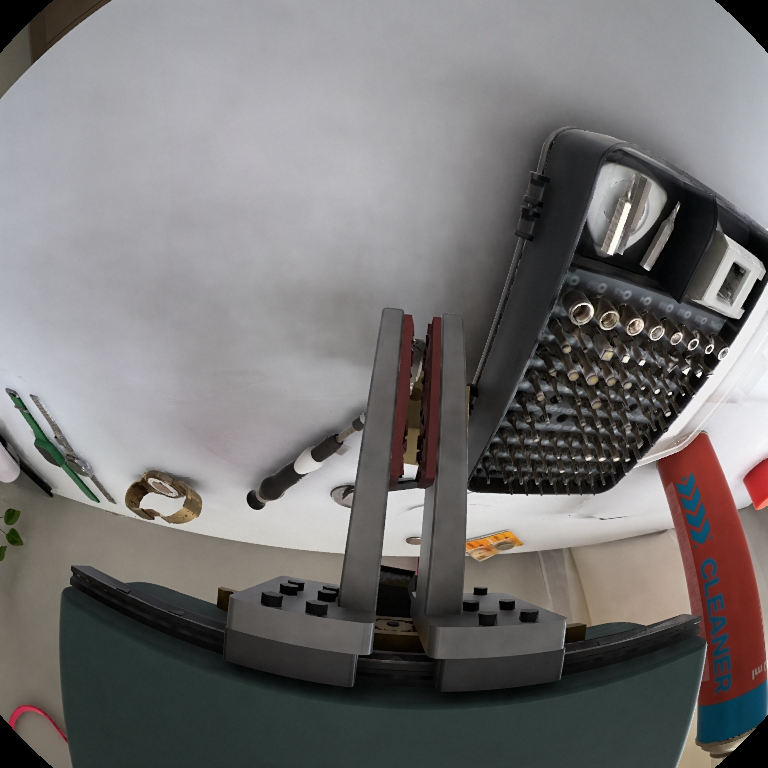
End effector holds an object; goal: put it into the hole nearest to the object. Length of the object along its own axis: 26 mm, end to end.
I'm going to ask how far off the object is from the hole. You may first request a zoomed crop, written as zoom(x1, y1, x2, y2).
zoom(350, 330, 450, 430)
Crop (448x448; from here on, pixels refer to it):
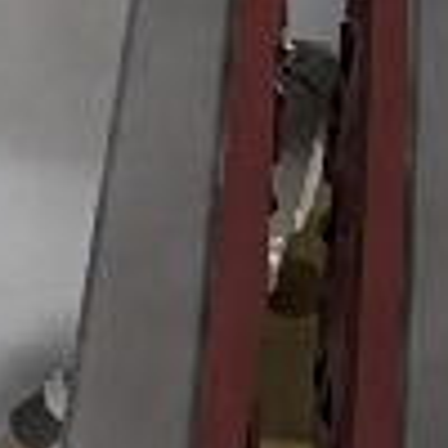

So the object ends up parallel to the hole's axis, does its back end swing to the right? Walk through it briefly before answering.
Leading end at x=262, y=273
20 mm back along its center line: x=295, y=120
If it were straight, that would be at x=313, y=121
The difference has a component of 17.2 px to the left
At about 15.84 px/mm, that's 17.2 / 15.84 = 1.1 mm
Its back end leans asin(1.1 / 20) = 3° that way, so its leading end points to the right
Answer: Yes
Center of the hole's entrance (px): x=291, y=286
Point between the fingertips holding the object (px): x=312, y=10
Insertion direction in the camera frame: [-0.10, 0.49, 0.86]
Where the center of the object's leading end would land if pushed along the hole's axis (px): x=259, y=281
